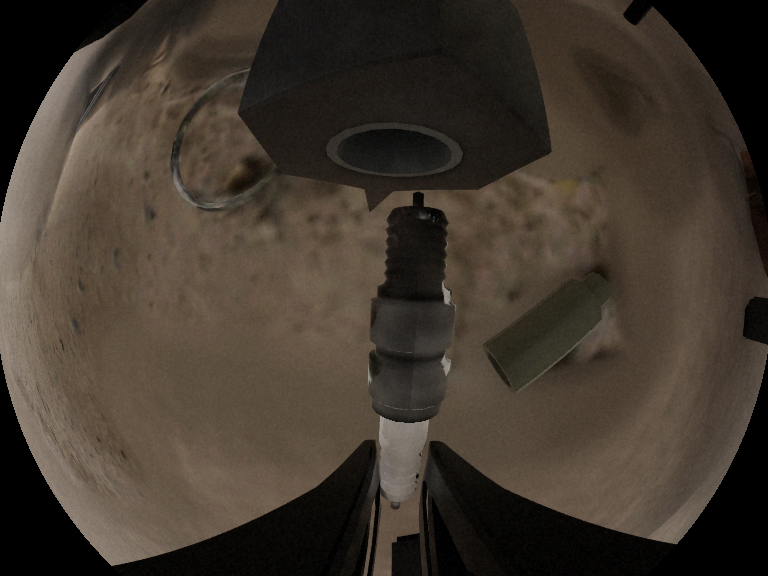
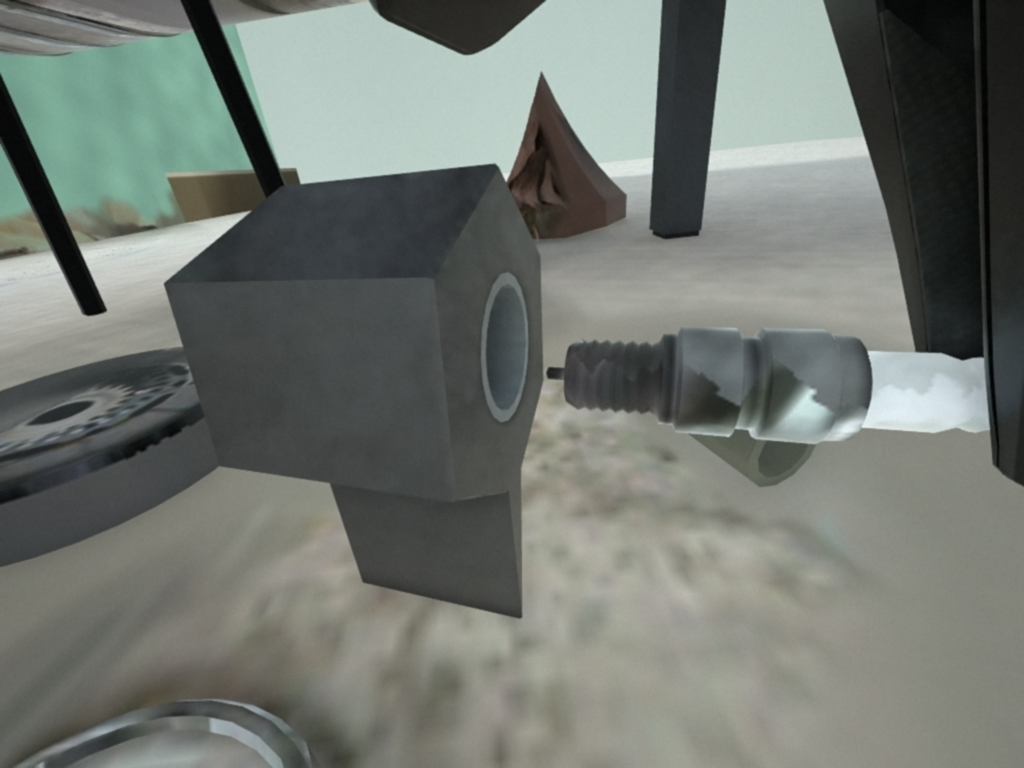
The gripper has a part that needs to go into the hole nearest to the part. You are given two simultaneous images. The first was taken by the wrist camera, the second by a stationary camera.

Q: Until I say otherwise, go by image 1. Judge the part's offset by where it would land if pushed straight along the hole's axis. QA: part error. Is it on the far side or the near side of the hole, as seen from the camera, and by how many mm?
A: Far side, 7.6 mm
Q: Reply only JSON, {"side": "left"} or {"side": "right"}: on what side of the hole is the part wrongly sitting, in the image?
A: {"side": "right"}
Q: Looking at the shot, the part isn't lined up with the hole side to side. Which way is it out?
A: Right
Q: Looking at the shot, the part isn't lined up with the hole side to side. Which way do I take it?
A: Left
